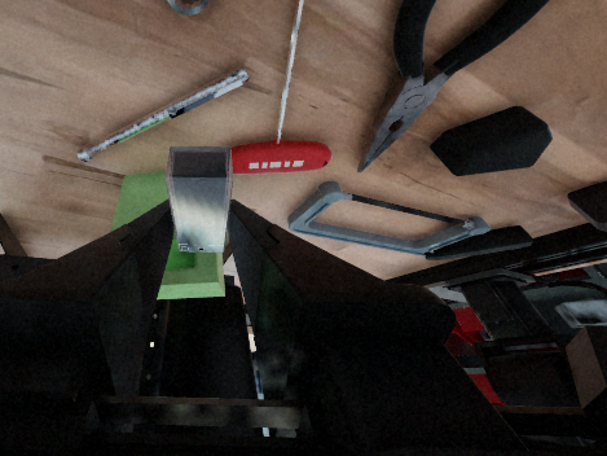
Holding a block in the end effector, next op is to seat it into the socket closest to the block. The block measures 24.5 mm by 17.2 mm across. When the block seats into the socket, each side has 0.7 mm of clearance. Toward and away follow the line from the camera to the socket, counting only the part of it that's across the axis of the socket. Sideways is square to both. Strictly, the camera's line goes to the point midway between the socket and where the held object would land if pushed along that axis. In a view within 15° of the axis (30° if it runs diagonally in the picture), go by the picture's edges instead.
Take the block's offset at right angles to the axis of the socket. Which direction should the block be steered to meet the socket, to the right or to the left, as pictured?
It should be steered to the left.

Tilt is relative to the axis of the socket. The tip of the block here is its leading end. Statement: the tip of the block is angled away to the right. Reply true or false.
false
